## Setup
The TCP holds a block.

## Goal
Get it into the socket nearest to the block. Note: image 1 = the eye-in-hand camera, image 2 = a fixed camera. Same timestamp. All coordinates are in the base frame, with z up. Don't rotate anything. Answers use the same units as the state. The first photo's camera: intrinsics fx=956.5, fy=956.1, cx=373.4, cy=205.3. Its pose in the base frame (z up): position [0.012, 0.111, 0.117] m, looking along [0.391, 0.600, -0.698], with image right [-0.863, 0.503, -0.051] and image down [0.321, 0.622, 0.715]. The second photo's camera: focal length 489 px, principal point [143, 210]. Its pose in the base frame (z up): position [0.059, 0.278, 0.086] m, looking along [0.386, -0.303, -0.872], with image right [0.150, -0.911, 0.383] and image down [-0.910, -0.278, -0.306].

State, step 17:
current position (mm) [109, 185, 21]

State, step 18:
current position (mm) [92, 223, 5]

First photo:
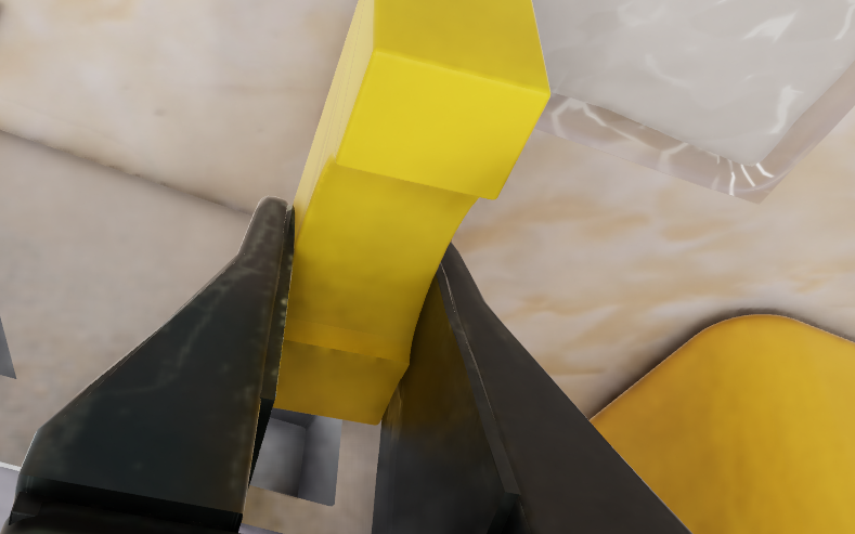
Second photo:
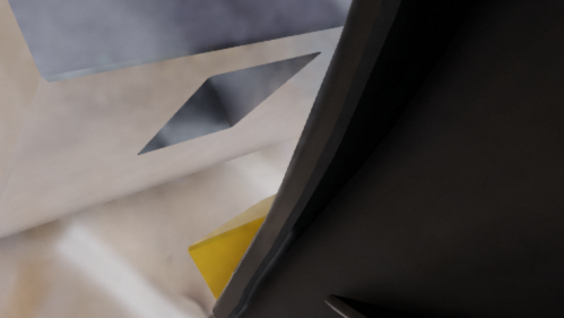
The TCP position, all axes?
[92, 223, 5]
